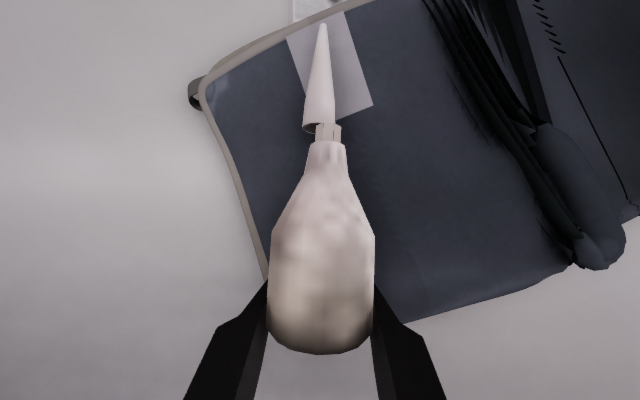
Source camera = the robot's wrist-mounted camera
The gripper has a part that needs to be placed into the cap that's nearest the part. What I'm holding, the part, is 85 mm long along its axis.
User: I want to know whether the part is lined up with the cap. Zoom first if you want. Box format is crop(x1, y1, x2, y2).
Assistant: crop(260, 80, 390, 210)
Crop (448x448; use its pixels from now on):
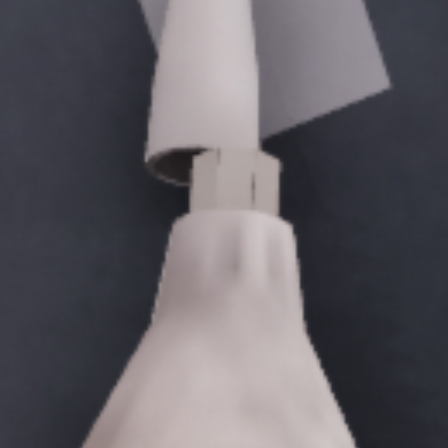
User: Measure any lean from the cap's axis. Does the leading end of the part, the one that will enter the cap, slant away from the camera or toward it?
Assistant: away
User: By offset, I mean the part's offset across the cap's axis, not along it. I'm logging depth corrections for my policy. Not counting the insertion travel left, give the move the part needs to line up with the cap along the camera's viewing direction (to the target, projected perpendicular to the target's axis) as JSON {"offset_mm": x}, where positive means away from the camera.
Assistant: {"offset_mm": 5.7}
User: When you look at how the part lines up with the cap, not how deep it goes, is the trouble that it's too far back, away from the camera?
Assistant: No
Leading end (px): x=236, y=166
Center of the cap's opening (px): x=202, y=168
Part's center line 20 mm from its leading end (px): x=228, y=316
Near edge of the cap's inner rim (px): x=201, y=149
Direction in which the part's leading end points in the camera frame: [0.05, -0.99, 0.10]
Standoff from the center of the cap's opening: 1.6 mm
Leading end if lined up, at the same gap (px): x=201, y=180
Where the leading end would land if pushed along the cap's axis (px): x=236, y=154
